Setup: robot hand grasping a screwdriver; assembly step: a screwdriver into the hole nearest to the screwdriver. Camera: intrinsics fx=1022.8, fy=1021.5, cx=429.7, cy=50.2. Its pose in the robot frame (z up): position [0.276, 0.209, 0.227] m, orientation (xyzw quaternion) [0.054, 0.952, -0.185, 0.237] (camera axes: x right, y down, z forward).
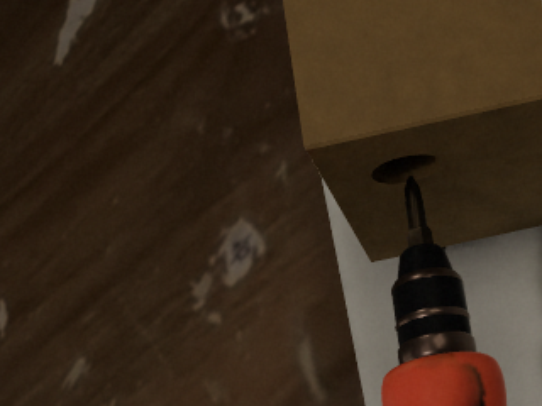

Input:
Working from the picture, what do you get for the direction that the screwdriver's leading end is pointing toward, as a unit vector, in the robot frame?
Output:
[0.20, -0.98, -0.09]

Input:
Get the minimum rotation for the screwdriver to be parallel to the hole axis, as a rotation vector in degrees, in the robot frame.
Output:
[-5, -1, 0]

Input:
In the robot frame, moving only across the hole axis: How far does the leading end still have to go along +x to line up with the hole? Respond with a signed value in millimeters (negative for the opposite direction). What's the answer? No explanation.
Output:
0

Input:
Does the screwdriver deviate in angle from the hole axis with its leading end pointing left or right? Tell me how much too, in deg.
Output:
2° right

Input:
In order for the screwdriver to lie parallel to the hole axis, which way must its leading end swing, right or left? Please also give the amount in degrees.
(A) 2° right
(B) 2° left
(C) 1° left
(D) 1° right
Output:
B

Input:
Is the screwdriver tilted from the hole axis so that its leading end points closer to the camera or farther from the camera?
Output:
farther

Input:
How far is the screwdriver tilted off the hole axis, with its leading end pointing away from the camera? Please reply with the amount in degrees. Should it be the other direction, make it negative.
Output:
+5
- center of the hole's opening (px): (407, 169)
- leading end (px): (410, 176)
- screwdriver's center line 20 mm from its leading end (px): (428, 295)
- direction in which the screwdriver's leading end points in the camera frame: [-0.15, -0.84, 0.53]
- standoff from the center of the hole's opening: 1 mm
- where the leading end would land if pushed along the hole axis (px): (408, 168)
